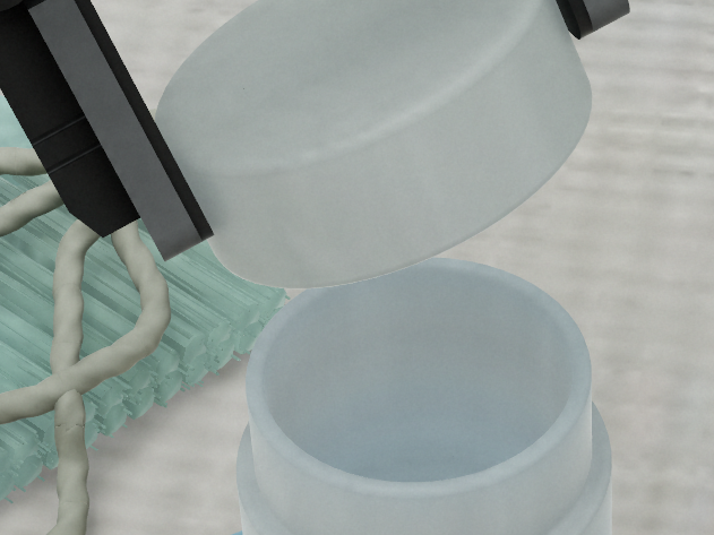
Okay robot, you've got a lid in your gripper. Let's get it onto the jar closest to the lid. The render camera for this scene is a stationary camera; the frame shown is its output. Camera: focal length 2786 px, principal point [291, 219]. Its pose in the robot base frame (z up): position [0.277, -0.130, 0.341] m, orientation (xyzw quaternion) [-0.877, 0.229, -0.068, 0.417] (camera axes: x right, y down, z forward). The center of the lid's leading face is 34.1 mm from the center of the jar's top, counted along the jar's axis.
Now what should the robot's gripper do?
Swing the lid's back end 19 degrees right and 10 degrees closer to the camera, pivoting on its bottom. Move the lid 0.7 mm right. Then guide it straight on.
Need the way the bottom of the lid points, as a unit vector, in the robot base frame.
[0.21, -0.30, -0.93]
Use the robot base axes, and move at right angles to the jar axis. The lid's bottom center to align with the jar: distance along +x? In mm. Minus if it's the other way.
0.6
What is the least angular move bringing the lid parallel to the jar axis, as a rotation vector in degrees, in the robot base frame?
[17, 12, 0]
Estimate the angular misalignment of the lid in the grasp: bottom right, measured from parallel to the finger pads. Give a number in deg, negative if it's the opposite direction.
-1
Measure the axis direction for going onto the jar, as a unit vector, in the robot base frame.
[0.00, 0.00, -1.00]
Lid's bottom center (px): [400, 165]
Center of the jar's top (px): [417, 368]
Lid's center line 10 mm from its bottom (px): [369, 98]
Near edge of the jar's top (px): [425, 494]
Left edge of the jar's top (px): [243, 378]
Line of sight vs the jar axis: 47 degrees
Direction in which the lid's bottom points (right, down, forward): [0.39, 0.80, 0.46]
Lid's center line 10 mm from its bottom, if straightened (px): [396, 101]
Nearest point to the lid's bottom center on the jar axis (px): [405, 165]
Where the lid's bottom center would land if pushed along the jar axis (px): [412, 368]
